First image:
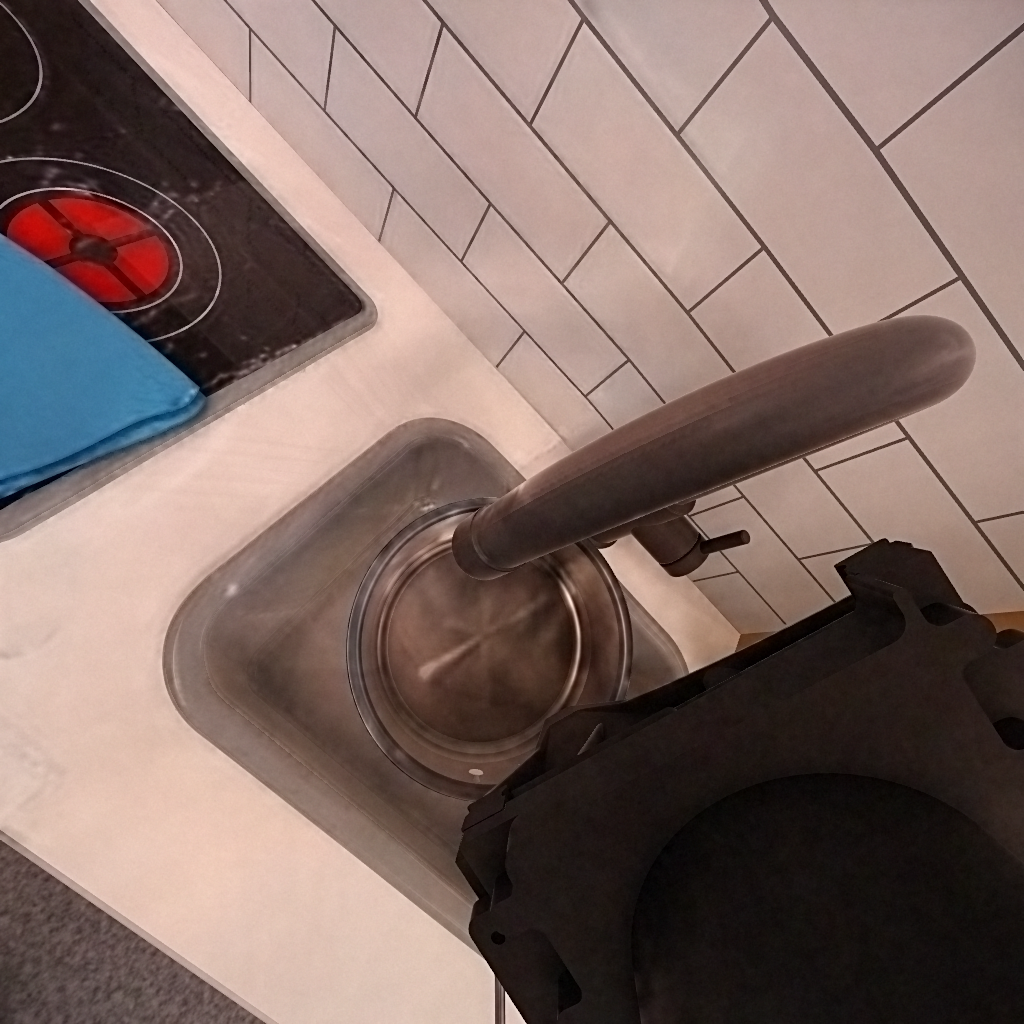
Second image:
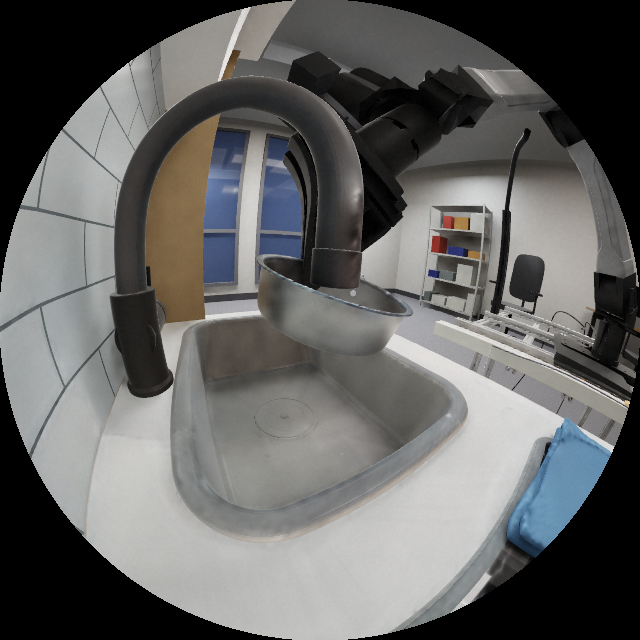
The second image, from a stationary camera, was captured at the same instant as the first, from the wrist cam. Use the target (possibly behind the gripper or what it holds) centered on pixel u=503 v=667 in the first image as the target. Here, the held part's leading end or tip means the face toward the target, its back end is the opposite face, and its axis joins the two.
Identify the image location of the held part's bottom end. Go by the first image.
(484, 638)

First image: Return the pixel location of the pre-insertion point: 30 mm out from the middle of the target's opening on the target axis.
(535, 666)

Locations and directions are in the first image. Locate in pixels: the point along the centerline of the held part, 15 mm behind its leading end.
(492, 636)

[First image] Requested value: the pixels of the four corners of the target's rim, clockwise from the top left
(158, 651), (443, 412), (698, 676), (579, 996)

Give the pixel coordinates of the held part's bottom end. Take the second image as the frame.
(322, 321)

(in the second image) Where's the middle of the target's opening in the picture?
(290, 355)

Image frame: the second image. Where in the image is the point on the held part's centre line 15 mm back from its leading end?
(329, 300)

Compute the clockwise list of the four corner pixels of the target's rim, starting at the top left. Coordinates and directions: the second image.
(190, 322), (313, 311), (468, 397), (204, 528)

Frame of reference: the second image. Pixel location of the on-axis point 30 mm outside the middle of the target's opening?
(291, 320)

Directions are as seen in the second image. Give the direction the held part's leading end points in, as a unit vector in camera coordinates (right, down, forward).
[-0.31, 0.88, 0.35]

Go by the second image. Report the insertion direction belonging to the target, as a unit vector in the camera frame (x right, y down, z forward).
[-0.07, 0.95, 0.30]

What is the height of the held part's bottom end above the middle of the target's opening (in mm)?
37.4

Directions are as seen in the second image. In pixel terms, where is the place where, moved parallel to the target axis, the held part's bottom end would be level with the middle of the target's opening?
(318, 370)

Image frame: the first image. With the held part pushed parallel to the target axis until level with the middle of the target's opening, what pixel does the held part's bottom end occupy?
(450, 643)

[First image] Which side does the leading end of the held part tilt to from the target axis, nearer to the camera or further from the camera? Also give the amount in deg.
15° further

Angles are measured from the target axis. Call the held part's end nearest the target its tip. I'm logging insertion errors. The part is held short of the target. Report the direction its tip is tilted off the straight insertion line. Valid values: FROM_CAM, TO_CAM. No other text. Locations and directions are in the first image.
FROM_CAM

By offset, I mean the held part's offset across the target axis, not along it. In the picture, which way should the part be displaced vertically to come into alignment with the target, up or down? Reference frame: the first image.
Down

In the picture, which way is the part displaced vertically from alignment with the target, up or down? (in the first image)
Up

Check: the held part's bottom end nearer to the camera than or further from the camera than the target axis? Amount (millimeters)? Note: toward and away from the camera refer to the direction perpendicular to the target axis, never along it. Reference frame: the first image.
27.4 mm nearer

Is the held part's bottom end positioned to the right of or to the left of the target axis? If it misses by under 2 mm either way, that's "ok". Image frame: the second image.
Right

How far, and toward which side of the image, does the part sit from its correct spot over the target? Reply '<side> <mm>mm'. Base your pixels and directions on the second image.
right 21.4mm
